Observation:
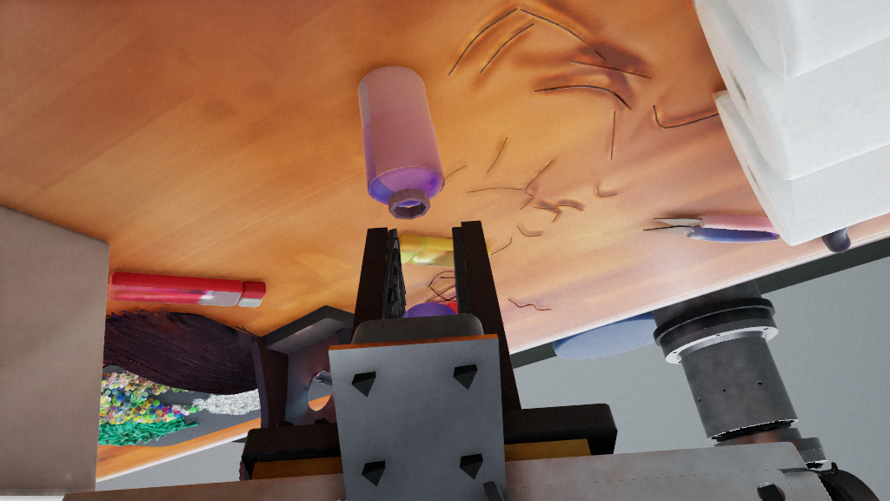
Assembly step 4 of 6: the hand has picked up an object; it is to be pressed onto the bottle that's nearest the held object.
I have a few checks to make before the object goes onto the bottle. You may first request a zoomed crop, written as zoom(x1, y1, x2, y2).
zoom(300, 150, 540, 390)
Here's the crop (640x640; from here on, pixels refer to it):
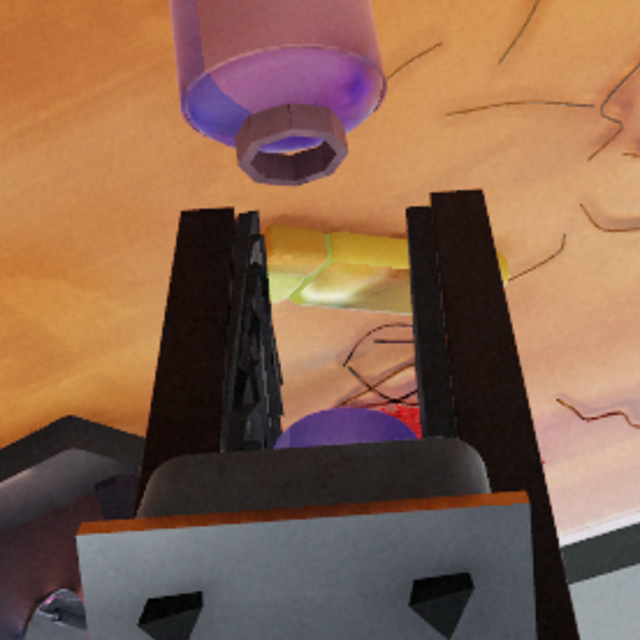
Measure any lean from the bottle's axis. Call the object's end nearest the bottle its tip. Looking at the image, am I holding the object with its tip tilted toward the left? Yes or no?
No
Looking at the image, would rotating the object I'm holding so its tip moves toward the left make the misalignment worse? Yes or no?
No
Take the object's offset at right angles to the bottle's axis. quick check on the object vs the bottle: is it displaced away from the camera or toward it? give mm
away from the camera, 8.1 mm
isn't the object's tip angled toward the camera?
no
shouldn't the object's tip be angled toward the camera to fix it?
yes
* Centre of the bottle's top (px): (293, 158)
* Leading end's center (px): (347, 454)
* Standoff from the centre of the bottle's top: 3.59 cm
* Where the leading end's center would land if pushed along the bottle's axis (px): (307, 189)
